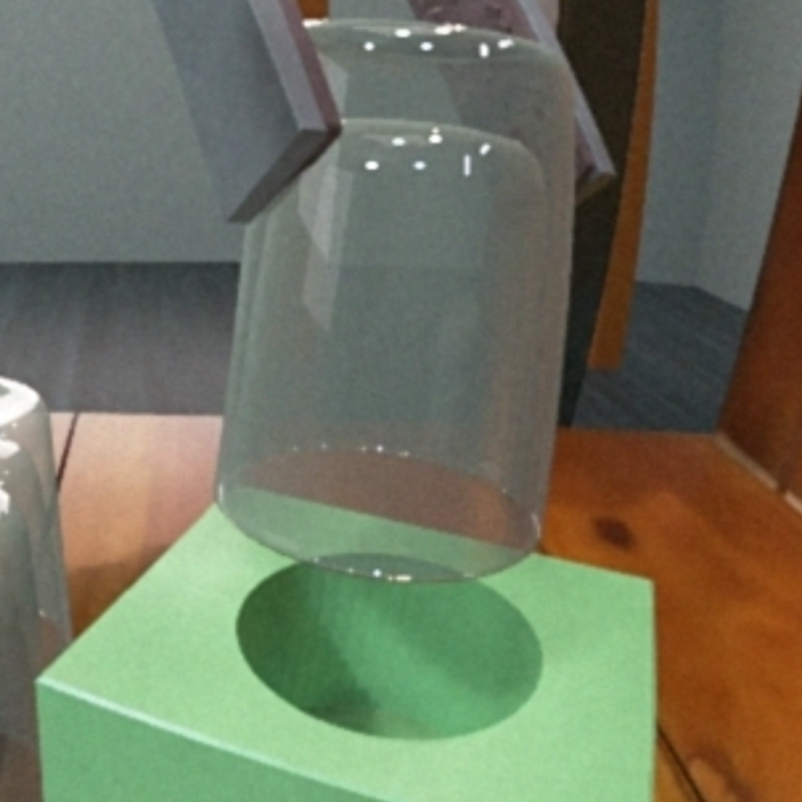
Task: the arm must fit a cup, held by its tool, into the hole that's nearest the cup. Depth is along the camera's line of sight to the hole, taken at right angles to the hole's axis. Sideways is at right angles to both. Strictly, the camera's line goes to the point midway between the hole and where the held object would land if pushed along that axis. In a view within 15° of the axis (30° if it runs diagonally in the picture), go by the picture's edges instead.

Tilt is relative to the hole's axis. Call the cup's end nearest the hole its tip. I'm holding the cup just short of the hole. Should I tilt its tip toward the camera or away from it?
Away from the camera.
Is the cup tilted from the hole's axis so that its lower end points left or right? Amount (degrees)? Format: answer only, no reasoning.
Left, 0.3°
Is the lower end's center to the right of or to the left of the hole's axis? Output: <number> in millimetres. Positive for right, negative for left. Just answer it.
-5.5
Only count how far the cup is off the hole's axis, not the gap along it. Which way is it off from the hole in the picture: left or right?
Left
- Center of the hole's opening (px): (391,633)
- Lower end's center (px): (378,506)
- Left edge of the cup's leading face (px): (217,480)
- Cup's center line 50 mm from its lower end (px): (415,158)
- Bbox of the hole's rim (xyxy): [235, 552, 542, 740]
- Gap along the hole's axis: 23.2 mm
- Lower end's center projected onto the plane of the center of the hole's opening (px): (357,634)
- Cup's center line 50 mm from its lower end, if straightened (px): (413,159)
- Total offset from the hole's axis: 5.8 mm
